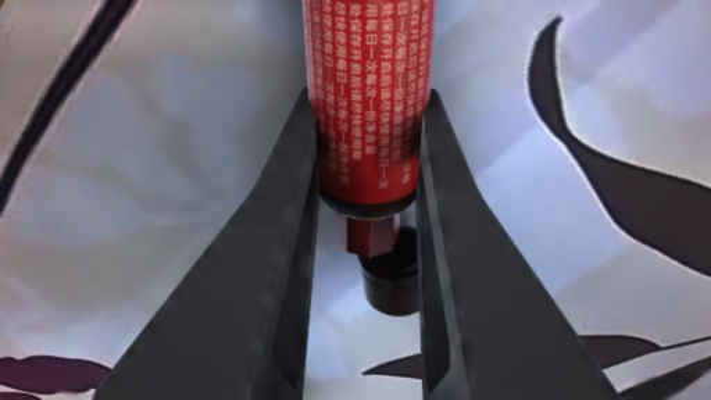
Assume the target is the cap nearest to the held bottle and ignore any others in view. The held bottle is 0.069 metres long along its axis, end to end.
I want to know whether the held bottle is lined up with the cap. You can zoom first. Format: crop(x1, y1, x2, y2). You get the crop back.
crop(210, 50, 500, 340)
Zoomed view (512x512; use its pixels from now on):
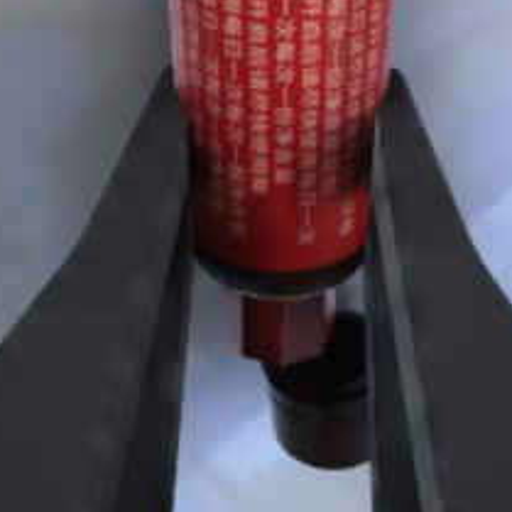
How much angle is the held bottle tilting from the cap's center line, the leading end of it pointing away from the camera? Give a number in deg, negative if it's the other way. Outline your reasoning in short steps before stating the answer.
If it were straight, the held bottle would be seen about 48° from end-on
It's seen about 48° from end-on
Its rear end leans 48 - 48 = 0°
So: 0
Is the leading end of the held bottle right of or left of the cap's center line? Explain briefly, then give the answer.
Leading end at (279, 329), cap at (328, 349)
Gap along the axis ≈ 6.3 mm
Pushed straight in, it lands at (283, 361)
Its miss has a component of 45.2 px left
Scale that way ≈ 6.86 px/mm
Offset = 45.2 / 6.86 = 6.6 mm
So: Left
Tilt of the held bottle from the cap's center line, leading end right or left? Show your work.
Leading end at (279, 329)
30 mm back along its center line: (280, 147)
If it were straight, that would be at (252, 150)
The difference has a component of 28.5 px right
At about 8.09 px/mm, that's 28.5 / 8.09 = 3.5 mm
Its rear end leans asin(3.5 / 30) = 7° that way, so its leading end points left
So: Left
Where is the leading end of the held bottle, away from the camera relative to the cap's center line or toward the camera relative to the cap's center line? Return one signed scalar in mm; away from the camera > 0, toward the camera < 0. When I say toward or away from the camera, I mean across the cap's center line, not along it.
-1.2
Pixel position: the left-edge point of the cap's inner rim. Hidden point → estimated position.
(276, 356)
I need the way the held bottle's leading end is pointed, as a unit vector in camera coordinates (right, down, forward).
[0.01, 0.79, 0.62]
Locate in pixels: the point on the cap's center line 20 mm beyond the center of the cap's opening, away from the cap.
(316, 241)
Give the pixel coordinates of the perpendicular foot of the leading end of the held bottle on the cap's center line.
(324, 317)
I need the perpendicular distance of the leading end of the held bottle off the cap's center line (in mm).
6.7
